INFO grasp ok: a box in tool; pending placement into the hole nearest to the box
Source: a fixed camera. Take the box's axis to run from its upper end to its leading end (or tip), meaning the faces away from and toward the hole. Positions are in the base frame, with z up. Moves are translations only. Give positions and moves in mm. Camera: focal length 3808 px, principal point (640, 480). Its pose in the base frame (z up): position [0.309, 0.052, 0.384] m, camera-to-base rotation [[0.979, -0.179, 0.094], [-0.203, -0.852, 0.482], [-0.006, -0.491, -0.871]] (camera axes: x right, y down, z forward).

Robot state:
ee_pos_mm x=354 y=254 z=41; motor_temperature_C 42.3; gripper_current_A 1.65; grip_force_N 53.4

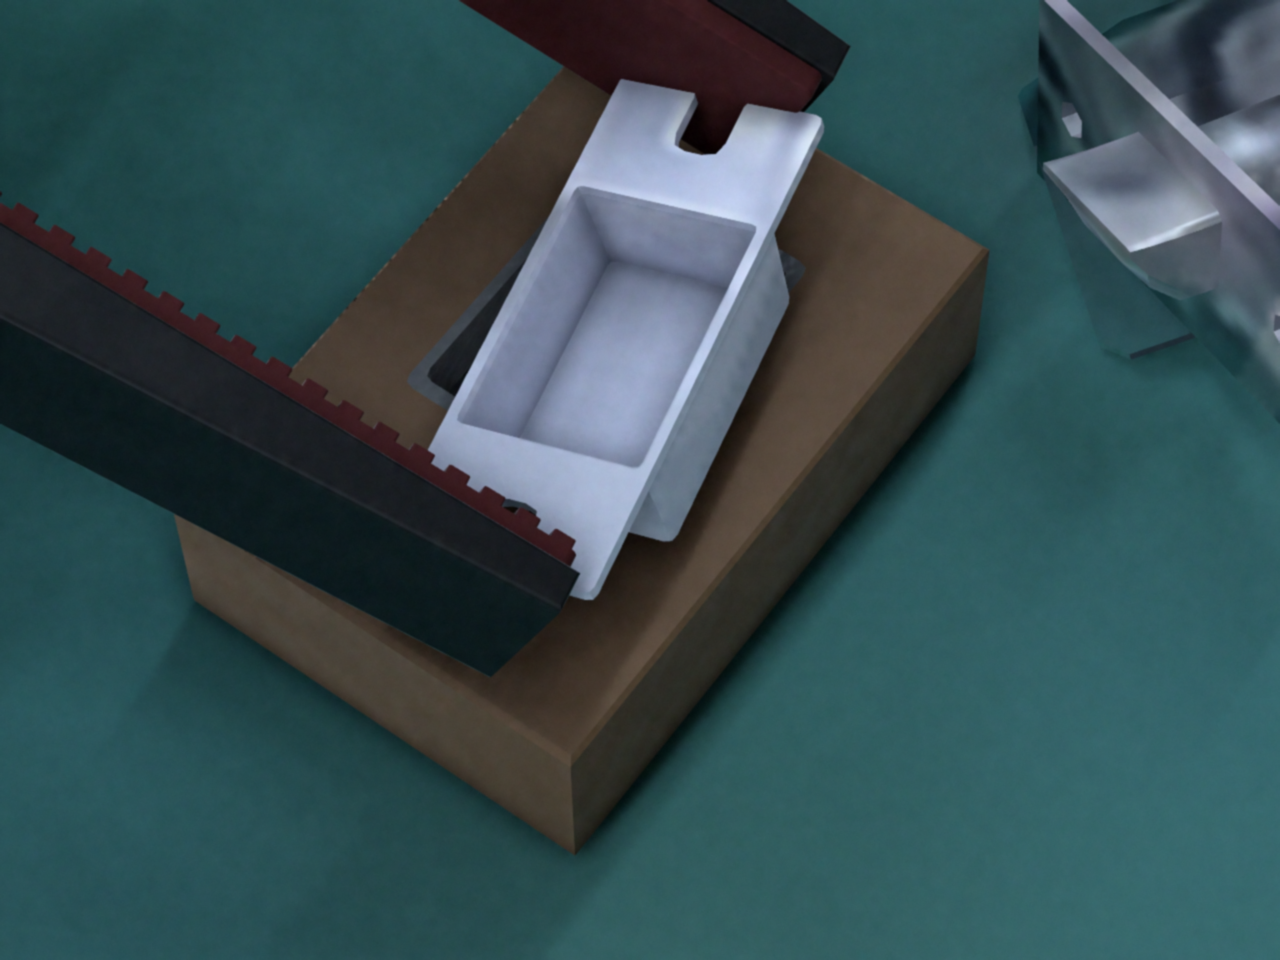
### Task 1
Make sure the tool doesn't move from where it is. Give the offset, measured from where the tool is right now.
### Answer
x=0 y=0 z=0
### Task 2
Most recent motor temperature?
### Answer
42.3 C
